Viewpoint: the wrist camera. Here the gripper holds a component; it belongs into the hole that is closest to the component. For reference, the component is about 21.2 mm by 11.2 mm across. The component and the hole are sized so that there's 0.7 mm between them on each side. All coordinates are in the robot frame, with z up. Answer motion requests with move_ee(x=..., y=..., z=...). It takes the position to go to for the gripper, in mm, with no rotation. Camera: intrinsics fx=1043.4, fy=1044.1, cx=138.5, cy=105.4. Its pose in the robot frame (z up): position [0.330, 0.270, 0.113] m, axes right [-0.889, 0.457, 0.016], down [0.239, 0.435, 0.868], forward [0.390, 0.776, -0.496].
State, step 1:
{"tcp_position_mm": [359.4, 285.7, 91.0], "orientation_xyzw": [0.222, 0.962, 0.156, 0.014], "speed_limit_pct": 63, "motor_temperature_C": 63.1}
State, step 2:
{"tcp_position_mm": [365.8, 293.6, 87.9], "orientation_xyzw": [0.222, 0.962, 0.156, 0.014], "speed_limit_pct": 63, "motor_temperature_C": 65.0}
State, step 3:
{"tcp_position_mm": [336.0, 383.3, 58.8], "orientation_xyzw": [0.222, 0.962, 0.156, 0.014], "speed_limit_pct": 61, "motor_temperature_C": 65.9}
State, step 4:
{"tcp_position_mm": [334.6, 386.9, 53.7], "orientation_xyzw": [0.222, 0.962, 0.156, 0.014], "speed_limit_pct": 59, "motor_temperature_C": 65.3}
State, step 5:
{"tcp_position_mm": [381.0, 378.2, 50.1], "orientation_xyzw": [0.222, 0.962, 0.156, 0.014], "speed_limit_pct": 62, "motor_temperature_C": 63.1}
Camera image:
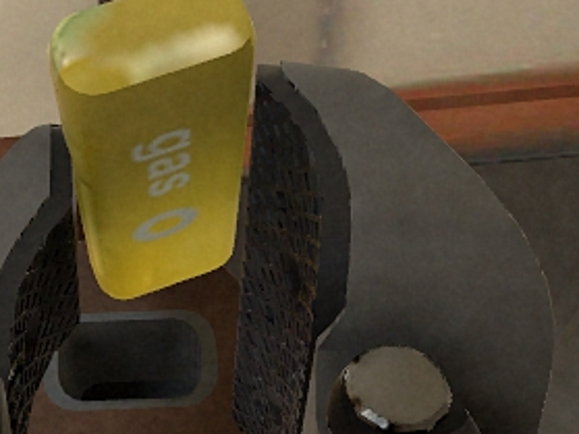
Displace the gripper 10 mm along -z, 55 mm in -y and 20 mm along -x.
move_ee(x=361.0, y=323.2, z=40.1)
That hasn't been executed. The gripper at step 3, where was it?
[336.0, 383.3, 58.8]
